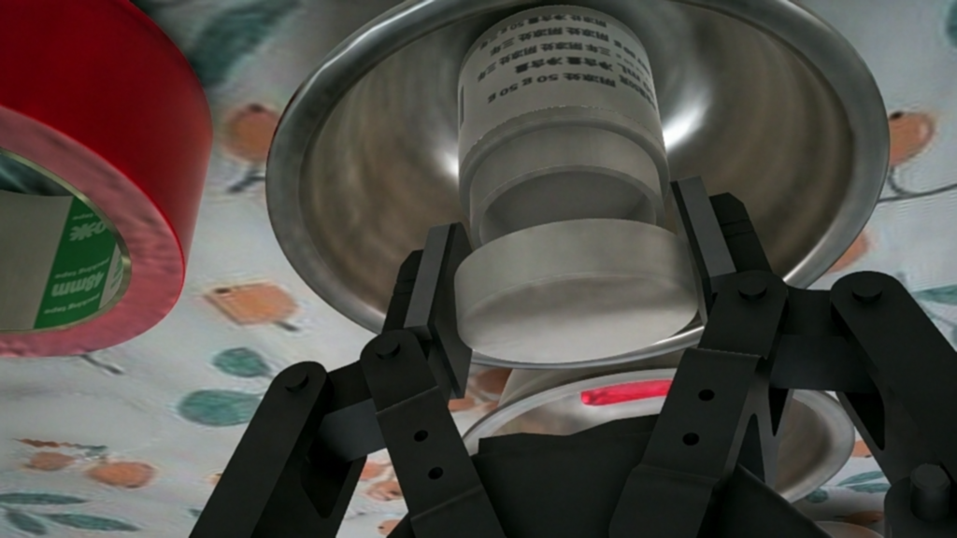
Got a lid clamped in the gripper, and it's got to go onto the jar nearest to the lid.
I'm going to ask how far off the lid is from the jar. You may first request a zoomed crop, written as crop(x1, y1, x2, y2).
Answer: crop(380, 100, 790, 510)
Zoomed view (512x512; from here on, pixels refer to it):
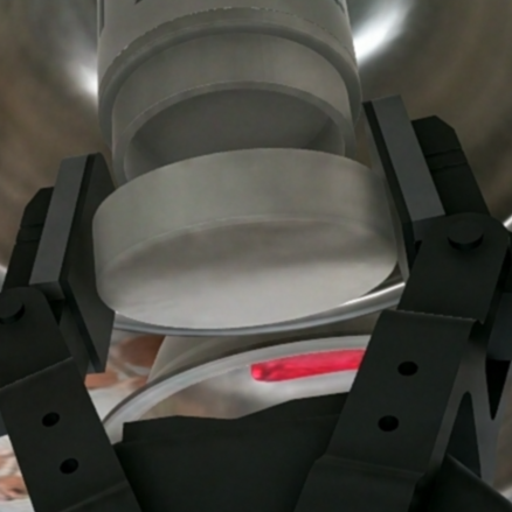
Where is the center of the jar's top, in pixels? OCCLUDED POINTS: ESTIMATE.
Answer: x=234, y=163
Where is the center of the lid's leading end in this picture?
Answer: x=238, y=215
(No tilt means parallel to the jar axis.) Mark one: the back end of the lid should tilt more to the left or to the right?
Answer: left
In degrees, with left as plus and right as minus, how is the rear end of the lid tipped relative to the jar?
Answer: -2°
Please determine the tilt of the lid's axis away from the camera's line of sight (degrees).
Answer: 66°
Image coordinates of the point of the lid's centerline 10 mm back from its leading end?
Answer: x=245, y=268
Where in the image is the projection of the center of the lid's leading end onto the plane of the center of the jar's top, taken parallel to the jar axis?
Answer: x=234, y=173
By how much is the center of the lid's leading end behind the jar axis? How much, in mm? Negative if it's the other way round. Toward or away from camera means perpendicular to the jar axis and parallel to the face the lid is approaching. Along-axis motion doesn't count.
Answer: +3
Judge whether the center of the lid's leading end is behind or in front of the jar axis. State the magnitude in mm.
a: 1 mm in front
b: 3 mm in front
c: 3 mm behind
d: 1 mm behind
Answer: c
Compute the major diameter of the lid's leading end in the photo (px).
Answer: 296 px
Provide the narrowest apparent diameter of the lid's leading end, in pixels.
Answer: 117 px
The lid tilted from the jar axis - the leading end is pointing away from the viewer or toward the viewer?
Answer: Toward
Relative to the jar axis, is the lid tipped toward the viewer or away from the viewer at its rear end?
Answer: Away
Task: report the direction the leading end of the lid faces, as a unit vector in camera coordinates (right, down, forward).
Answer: [-0.07, -0.91, 0.41]
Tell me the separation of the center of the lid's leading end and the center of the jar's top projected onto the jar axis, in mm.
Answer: 9 mm
